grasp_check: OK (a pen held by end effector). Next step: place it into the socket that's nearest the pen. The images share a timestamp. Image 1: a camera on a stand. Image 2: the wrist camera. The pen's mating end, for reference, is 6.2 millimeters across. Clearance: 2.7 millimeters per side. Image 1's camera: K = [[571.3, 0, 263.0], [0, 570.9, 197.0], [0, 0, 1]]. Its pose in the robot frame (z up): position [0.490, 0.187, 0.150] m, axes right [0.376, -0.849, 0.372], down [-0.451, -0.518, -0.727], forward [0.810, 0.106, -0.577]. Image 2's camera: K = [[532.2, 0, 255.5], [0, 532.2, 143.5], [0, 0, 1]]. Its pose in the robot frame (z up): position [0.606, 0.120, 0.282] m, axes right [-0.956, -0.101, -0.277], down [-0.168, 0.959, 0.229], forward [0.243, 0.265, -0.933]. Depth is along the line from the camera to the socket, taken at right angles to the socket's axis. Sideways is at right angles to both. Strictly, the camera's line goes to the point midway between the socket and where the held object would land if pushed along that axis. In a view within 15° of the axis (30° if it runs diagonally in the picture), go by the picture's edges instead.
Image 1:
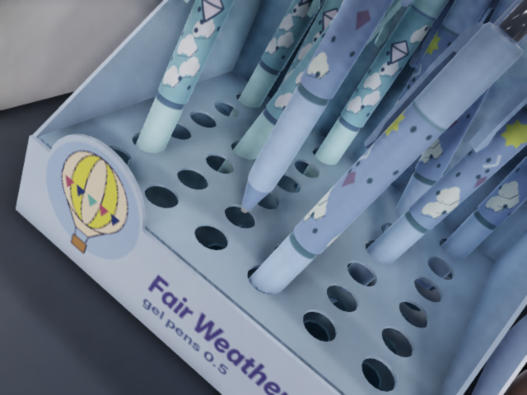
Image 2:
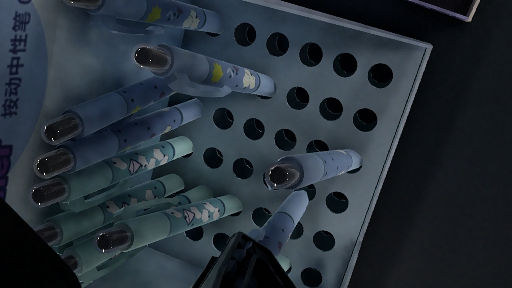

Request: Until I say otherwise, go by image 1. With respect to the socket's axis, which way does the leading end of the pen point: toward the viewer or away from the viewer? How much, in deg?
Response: 0.8° away
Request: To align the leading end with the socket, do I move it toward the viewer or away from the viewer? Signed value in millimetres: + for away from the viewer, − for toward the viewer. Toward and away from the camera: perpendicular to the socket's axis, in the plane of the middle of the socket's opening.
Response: 0.4
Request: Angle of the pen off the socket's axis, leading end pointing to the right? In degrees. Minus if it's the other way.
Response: -3.6
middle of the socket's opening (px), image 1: [240, 216]
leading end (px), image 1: [243, 210]
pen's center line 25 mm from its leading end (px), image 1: [275, 157]
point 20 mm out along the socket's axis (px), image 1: [261, 172]
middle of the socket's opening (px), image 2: [304, 191]
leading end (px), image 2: [304, 192]
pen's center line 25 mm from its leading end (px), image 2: [294, 206]
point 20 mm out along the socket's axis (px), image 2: [296, 204]
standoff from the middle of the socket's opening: 3.1 mm
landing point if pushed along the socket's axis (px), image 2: [305, 190]
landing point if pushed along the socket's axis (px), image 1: [240, 217]
